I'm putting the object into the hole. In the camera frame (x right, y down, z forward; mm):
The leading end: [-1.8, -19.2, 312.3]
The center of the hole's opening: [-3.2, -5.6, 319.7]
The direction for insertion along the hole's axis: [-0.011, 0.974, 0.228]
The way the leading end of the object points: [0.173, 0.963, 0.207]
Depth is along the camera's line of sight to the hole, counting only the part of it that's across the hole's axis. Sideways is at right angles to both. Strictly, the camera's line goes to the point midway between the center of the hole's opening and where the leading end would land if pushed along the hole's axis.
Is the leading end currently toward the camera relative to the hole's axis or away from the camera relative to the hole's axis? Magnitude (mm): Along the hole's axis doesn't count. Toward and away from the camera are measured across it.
toward, 4.1 mm
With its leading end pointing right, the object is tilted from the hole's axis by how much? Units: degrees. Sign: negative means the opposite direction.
10.6
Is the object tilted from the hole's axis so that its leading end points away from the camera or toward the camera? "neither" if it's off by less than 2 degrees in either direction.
neither
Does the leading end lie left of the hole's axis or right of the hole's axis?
right
